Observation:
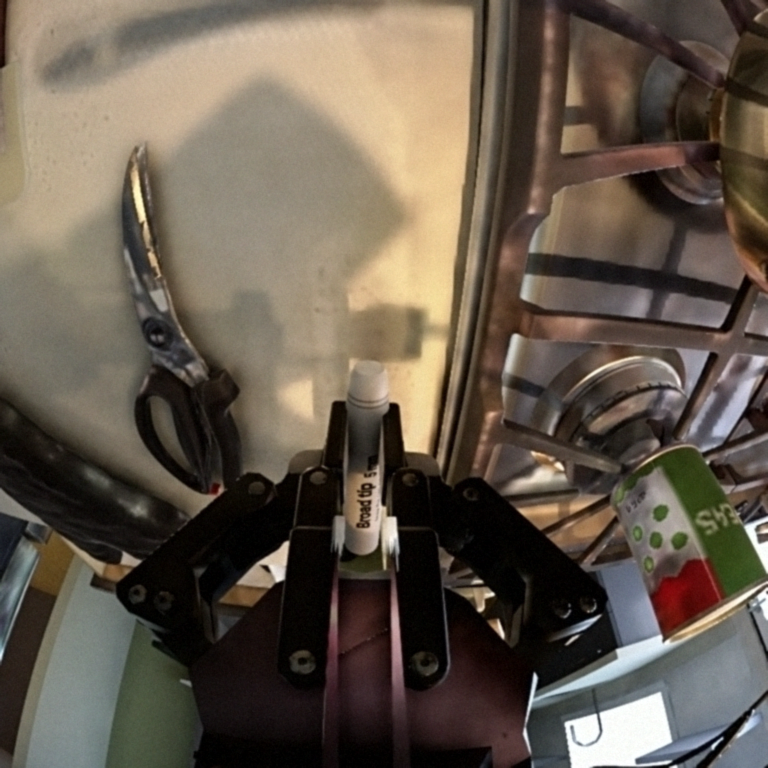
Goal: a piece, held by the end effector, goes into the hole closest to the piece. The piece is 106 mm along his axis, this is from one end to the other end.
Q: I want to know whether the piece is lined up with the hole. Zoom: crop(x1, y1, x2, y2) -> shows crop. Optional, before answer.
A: crop(260, 440, 430, 610)
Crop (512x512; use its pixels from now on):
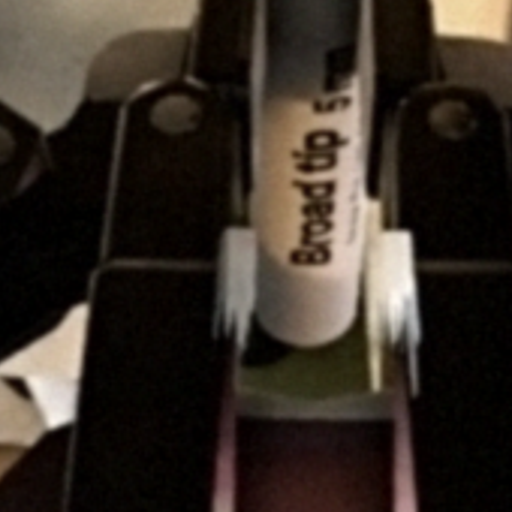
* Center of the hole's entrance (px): [251, 317]
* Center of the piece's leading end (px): [304, 304]
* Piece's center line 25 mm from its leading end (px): [308, 218]
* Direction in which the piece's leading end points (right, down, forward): [-0.06, 0.84, 0.53]
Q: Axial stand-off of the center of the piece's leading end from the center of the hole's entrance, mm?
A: Can't tell exactly from nearly end-on: roughly 0 to 16 mm. A side view would settle it.
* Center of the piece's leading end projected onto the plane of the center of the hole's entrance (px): [306, 308]
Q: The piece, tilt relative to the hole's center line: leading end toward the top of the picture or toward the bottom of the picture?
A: Down
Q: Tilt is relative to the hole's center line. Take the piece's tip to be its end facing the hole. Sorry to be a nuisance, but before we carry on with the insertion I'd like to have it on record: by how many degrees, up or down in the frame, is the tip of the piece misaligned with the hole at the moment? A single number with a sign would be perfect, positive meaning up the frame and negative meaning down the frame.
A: -28°
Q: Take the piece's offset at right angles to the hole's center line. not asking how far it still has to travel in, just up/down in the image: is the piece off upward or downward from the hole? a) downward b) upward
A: b
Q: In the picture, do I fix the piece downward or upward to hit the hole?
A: Fix it downward in the picture.
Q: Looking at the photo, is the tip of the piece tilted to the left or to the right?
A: To the left.
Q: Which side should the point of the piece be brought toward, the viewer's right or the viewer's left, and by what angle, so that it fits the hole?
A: The viewer's right, 3°
